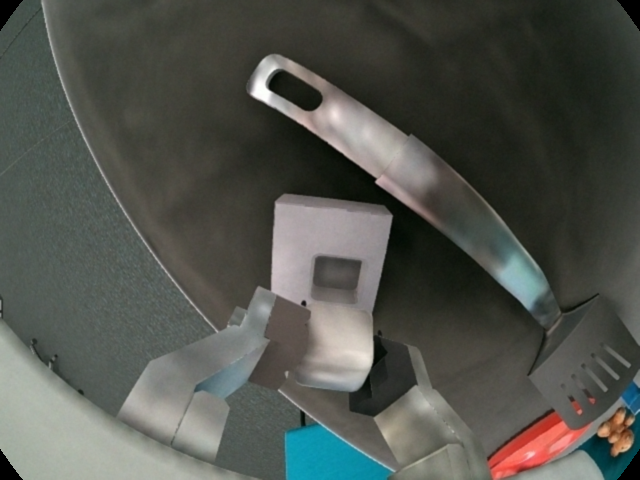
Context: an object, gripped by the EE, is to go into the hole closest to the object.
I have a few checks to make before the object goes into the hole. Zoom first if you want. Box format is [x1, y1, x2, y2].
[220, 190, 430, 400]
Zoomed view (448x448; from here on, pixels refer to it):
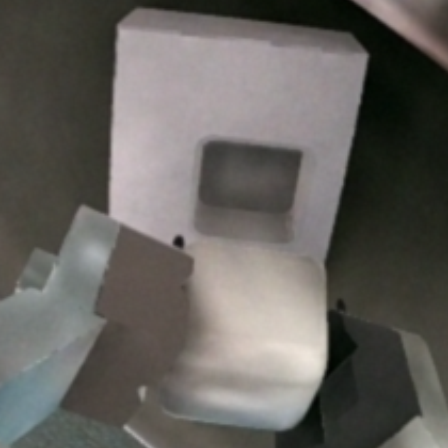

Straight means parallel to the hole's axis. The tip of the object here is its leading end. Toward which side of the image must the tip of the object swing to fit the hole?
Left

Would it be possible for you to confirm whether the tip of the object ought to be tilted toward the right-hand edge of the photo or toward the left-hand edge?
It ought to be tilted toward the left-hand edge.

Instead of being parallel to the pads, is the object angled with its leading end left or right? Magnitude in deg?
0 degrees

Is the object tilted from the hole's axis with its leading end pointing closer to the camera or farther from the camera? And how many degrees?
closer, 15 degrees

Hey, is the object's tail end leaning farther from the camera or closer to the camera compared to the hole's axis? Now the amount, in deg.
farther, 15 degrees

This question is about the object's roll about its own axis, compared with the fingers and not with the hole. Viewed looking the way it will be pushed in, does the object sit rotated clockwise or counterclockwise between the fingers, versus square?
counterclockwise

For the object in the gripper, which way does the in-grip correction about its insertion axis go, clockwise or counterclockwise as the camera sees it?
clockwise
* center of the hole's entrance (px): (250, 194)
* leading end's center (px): (247, 281)
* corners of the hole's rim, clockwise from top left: (201, 138), (313, 151), (295, 245), (191, 233)
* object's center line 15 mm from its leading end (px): (236, 379)
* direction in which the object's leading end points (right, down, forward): [0.12, -0.55, 0.82]

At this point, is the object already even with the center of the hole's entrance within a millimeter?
no
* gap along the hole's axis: 25.4 mm
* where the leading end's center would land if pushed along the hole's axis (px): (248, 193)
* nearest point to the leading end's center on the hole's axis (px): (250, 283)
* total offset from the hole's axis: 0.5 mm
